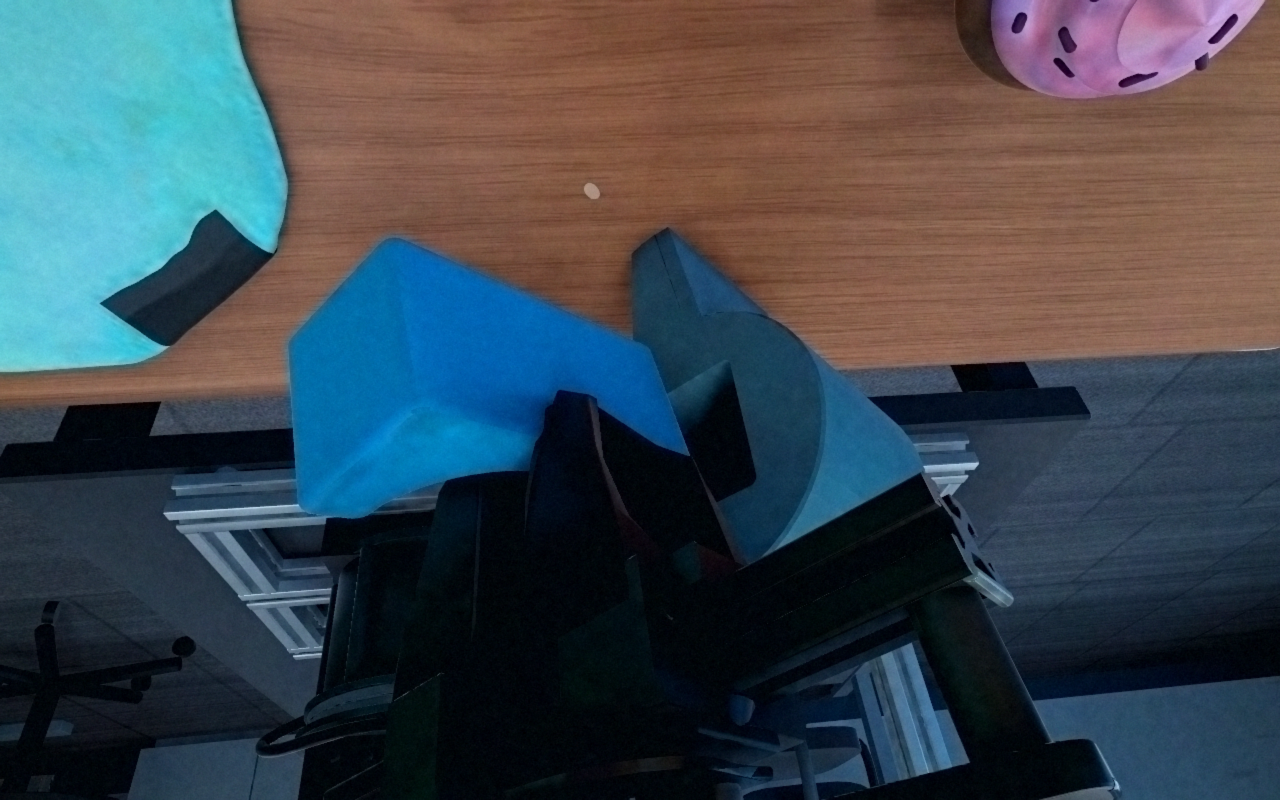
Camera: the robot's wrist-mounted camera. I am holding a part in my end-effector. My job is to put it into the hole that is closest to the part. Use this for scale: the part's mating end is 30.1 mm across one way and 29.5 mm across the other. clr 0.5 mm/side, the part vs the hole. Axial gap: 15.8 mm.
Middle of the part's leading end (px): x=620, y=446
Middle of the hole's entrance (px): x=683, y=447
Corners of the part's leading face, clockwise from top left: x=552, y=420, x=652, y=346, x=702, y=478, x=587, y=548
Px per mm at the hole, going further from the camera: 3.4
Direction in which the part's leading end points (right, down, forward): [0.61, 0.24, 0.76]
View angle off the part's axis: 41°
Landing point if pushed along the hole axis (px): x=670, y=473
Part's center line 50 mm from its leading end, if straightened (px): x=399, y=330
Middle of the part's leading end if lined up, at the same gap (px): x=634, y=419
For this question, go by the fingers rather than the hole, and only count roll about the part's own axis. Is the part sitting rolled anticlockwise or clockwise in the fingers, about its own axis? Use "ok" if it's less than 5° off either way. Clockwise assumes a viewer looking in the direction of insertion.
ok
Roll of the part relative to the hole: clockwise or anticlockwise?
Anticlockwise
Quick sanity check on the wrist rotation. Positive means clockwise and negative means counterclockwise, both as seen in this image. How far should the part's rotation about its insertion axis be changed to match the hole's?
5°
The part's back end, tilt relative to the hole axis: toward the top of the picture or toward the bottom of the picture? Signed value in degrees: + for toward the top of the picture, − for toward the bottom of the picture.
-7
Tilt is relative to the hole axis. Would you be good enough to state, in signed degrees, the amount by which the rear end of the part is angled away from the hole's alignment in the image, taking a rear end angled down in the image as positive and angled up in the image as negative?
+7°
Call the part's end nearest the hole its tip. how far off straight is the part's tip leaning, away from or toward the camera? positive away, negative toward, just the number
+9°
